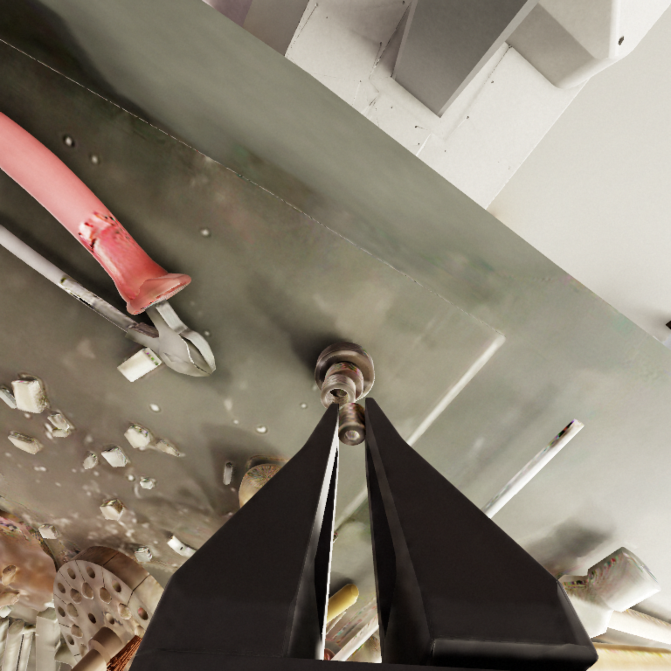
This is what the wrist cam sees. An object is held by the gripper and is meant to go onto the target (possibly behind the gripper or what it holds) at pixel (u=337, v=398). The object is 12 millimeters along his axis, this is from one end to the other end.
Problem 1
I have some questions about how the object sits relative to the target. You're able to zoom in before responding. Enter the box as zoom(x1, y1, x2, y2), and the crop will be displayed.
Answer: zoom(300, 370, 410, 480)
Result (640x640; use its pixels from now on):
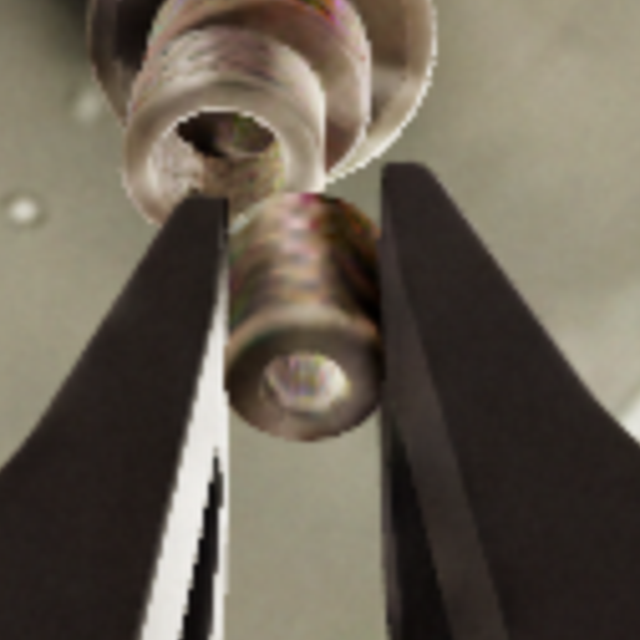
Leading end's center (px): (303, 247)
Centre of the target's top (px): (222, 170)
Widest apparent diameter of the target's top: 207 px
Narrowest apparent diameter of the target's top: 174 px
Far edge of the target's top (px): (219, 257)
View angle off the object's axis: 43°
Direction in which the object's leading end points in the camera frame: [0.04, -0.48, 0.88]
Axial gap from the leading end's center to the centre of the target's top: 12.3 mm

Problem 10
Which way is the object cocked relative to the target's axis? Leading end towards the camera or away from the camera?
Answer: Towards

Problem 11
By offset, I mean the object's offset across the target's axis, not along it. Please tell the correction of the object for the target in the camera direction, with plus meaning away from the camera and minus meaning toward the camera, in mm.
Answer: +2.4 mm
